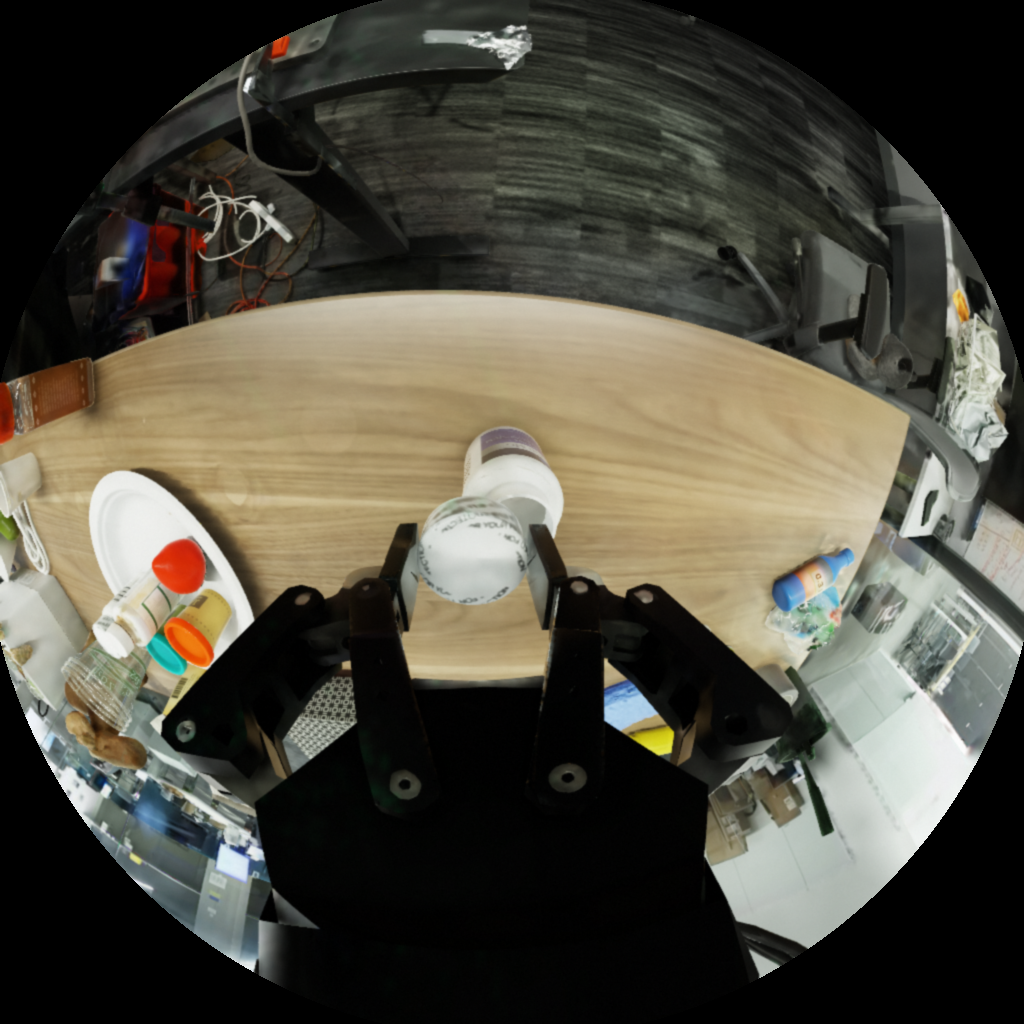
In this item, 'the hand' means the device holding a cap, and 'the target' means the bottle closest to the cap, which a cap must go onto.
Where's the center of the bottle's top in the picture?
(518,529)

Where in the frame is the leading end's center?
(472,539)

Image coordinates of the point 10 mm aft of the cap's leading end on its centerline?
(472,553)

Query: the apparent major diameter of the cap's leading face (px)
99

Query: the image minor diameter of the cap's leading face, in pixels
85

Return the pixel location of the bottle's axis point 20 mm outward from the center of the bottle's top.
(524,557)

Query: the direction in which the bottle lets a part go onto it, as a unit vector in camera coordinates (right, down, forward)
[-0.09, -0.45, 0.89]

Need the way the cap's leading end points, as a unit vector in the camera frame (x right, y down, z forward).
[-0.10, -0.45, 0.89]

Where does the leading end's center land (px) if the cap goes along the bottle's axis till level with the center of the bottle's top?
(472,535)

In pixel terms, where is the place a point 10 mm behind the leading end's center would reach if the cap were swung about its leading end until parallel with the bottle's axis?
(472,553)

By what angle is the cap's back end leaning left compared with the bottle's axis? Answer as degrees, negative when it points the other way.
0

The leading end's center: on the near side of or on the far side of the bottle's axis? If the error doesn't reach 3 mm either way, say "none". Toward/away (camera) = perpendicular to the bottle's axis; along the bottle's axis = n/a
none

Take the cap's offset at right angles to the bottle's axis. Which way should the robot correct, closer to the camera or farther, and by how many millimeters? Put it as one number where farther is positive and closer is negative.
-0.7 mm

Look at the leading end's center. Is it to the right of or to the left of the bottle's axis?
left
